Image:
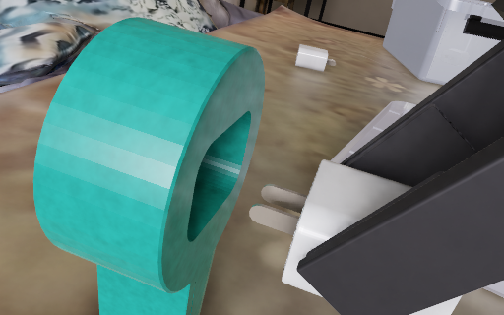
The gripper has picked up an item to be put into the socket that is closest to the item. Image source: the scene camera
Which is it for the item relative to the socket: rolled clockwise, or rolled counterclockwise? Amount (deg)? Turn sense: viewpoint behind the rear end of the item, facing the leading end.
2° counterclockwise
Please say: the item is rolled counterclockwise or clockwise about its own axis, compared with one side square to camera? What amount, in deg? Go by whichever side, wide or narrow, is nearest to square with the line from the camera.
34° counterclockwise
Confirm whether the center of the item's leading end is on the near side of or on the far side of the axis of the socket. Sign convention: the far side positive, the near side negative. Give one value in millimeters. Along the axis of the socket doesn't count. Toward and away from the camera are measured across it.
2
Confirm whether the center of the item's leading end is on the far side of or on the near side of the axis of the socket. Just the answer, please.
far side
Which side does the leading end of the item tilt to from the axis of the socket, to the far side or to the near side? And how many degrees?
0°
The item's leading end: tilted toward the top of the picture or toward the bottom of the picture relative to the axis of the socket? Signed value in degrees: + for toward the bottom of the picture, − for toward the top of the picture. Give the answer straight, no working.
0
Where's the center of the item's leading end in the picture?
[256, 199]
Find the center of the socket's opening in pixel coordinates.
[222, 171]
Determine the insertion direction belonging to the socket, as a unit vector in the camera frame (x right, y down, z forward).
[-0.93, -0.31, 0.19]
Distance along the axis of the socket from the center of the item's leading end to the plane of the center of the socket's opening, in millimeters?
13 mm
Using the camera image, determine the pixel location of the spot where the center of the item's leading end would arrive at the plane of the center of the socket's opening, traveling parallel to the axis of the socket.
[219, 186]
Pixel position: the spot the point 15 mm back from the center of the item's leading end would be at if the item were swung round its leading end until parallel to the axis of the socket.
[300, 215]
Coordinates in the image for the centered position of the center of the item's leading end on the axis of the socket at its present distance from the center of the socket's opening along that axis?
[259, 184]
